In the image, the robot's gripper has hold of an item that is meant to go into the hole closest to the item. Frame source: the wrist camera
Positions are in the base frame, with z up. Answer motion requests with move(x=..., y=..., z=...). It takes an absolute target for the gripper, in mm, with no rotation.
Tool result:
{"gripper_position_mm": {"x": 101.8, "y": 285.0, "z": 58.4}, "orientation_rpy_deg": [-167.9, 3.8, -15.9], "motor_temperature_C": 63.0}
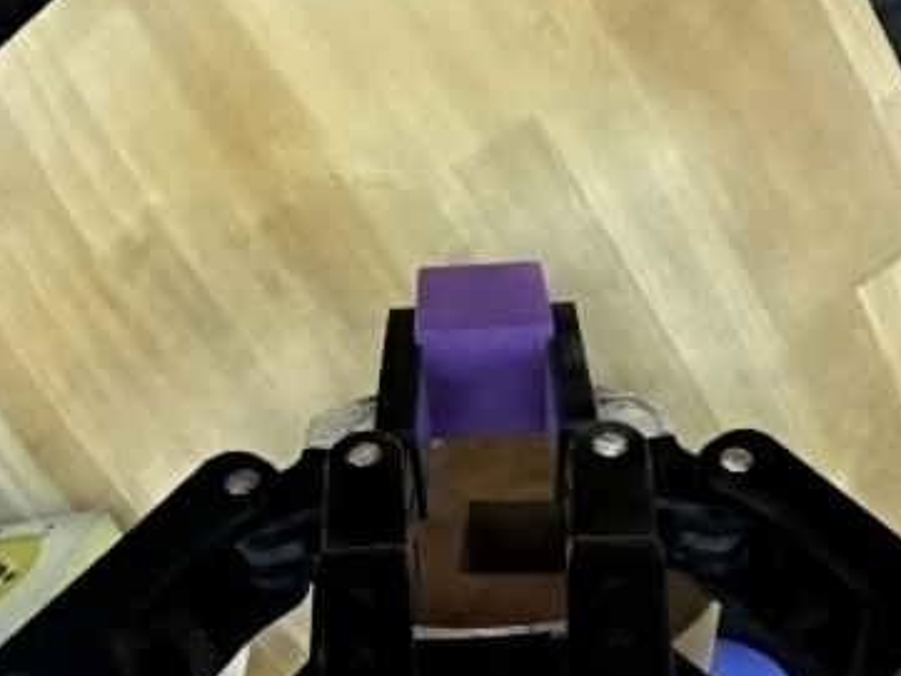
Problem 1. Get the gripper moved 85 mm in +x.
move(x=186.8, y=285.0, z=58.4)
